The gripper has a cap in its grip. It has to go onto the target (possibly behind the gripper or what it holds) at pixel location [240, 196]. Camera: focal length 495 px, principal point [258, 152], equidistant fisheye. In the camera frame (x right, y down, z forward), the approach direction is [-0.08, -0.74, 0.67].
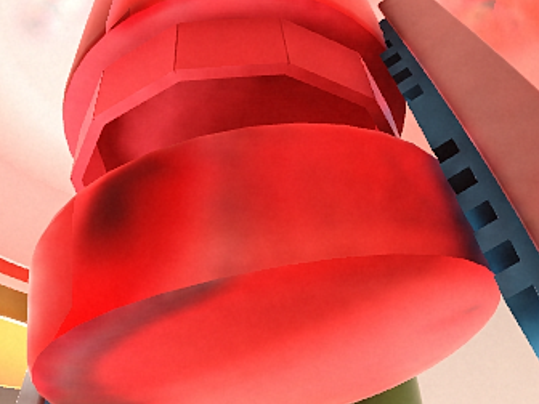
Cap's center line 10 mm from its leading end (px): [272, 363]
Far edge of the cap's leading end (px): [260, 350]
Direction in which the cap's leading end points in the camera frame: [-0.18, -0.72, 0.67]
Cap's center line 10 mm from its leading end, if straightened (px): [262, 364]
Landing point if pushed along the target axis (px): [248, 194]
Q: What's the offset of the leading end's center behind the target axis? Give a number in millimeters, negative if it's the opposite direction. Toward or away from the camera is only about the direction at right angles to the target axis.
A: -0.2
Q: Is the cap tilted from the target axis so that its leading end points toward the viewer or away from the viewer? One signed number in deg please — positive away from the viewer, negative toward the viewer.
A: 1
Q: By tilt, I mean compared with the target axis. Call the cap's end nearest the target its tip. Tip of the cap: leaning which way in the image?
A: Left
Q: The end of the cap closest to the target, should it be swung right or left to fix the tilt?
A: It should be swung right.
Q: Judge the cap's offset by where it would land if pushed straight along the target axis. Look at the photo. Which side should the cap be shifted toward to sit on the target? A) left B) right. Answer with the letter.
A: A
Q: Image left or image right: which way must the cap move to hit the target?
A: Image left
